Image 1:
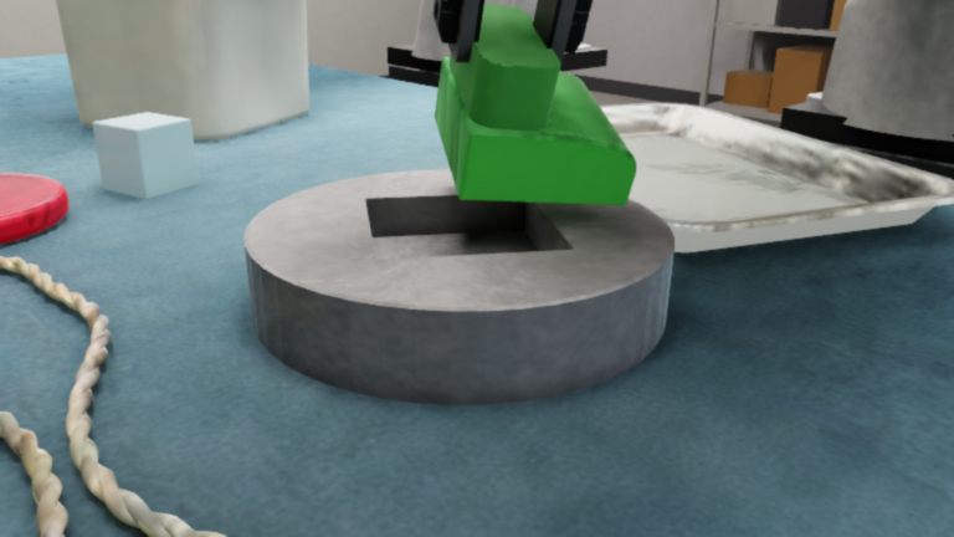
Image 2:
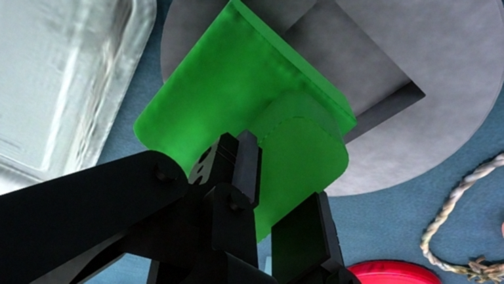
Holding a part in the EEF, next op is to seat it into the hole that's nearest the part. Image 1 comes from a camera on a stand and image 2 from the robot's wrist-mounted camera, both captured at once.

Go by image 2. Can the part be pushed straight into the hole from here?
No. Swing the part's back end 5° to the left and 15° further from the camera, pivoting on its leading end. Move the part 33.8 mm to the right and 1.7 mm further from the camera. Then slide it straight in.

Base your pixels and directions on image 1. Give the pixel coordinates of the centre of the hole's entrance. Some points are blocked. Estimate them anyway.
[460, 221]

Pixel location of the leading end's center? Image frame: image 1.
[524, 159]

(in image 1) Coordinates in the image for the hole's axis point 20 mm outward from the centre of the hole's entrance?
[461, 169]

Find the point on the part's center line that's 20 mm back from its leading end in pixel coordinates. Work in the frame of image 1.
[534, 112]

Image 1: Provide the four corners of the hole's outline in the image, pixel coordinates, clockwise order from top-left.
[365, 198], [526, 192], [574, 249], [376, 259]

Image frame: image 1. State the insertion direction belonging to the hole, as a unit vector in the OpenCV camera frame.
[-0.02, 0.93, 0.37]

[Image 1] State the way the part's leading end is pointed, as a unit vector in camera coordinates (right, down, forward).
[-0.15, 0.80, 0.58]

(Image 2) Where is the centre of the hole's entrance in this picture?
[319, 94]

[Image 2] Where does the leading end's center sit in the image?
[242, 103]

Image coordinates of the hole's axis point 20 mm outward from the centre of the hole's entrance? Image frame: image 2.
[318, 121]

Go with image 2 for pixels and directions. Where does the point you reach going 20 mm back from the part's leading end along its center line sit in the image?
[239, 123]

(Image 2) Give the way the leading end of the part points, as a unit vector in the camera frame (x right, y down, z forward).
[0.05, -0.48, 0.87]

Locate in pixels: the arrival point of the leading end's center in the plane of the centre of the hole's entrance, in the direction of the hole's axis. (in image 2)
[249, 80]

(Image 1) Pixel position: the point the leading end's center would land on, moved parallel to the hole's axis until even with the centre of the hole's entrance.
[522, 204]

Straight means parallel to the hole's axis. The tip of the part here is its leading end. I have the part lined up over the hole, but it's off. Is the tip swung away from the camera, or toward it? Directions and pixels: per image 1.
Away from the camera.

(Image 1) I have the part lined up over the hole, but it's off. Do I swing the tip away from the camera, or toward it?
Toward the camera.

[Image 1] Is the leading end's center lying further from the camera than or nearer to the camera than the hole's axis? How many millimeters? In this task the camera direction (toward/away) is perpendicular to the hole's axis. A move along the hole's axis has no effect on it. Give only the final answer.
Further, 24.2 mm

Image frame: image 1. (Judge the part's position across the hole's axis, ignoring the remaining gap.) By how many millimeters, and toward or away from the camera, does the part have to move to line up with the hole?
24.2 mm toward the camera.
